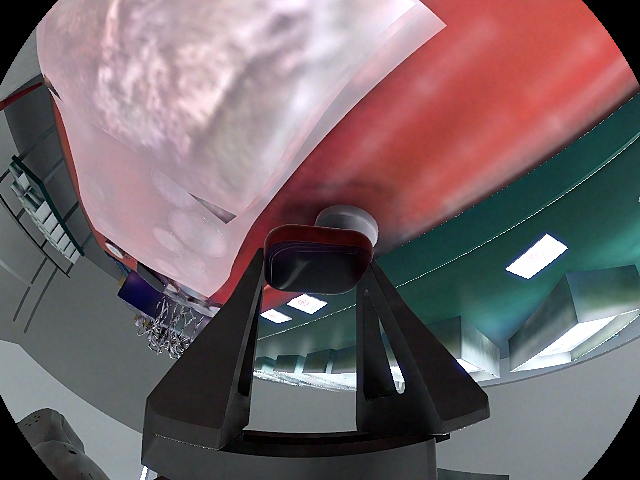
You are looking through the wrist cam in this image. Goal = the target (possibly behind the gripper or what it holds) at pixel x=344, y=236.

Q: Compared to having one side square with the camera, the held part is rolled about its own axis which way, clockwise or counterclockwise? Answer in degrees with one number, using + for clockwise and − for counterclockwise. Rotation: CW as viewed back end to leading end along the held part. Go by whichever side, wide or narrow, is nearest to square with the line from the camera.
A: 10

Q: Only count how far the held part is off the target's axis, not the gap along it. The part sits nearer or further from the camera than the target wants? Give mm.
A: Further, 1.7 mm.

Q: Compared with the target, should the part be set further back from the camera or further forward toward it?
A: Further forward

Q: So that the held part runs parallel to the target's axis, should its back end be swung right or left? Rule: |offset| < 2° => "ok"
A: left

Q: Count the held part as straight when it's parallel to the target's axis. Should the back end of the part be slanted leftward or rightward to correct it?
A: It should be slanted leftward.

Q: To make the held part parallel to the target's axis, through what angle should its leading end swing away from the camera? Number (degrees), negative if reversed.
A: -3

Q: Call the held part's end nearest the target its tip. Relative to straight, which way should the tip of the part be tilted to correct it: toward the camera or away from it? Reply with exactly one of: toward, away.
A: toward

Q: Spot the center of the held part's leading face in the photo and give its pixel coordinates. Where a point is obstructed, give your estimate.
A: [315, 252]

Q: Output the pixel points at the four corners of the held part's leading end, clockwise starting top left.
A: [270, 219], [371, 229], [347, 276], [269, 270]

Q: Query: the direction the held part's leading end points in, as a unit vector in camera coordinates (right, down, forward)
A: [-0.04, -0.77, 0.64]

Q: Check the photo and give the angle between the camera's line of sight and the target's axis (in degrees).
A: 50°

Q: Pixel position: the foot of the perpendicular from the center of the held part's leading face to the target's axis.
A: [340, 256]

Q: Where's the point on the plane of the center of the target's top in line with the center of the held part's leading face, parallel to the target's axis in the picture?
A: [321, 232]
